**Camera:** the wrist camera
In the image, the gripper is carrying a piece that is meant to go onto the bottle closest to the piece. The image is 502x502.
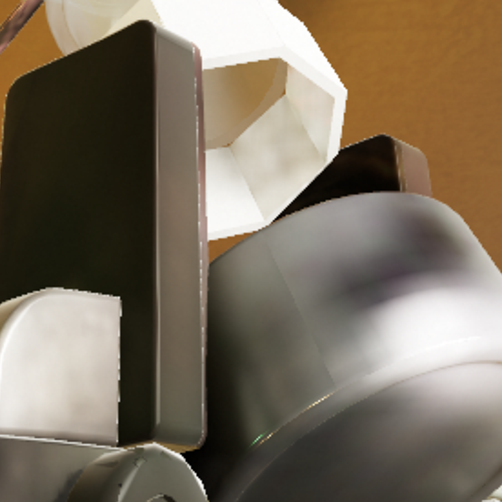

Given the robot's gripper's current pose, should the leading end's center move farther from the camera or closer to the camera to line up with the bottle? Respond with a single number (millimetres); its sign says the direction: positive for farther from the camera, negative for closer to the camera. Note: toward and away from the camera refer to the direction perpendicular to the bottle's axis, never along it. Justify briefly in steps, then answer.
Leading end at [306, 317], bottle at [227, 152]
Gap along the axis ≈ 24.3 mm
Pushed straight on, it lands at [227, 151]
Its miss has a component of 1.1 px closer to the camera
Scale that way ≈ 6.08 px/mm
Offset = 1.1 / 6.08 = 0.2 mm
Answer: +0.2
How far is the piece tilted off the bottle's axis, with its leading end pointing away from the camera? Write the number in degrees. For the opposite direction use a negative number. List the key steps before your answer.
If it were straight, the piece would be seen about 56° from end-on
It's seen about 60° from end-on
Its back end leans 60 - 56 = 4° farther from the camera, so its leading end points closer to the camera
Answer: -4
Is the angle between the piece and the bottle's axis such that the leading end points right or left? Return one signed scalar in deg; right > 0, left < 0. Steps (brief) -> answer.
Leading end at [306, 317]
10 mm back along its center line: [351, 407]
If it were straight, that would be at [347, 405]
The difference has a component of 2.6 px right
At about 11.23 px/mm, that's 2.6 / 11.23 = 0.2 mm
Its back end leans asin(0.2 / 10) = 1° that way, so its leading end points left
Answer: -1
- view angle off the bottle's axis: 47°
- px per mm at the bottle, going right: 8.8
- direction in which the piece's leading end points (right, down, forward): [-0.36, -0.59, 0.72]
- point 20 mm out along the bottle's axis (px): [290, 285]
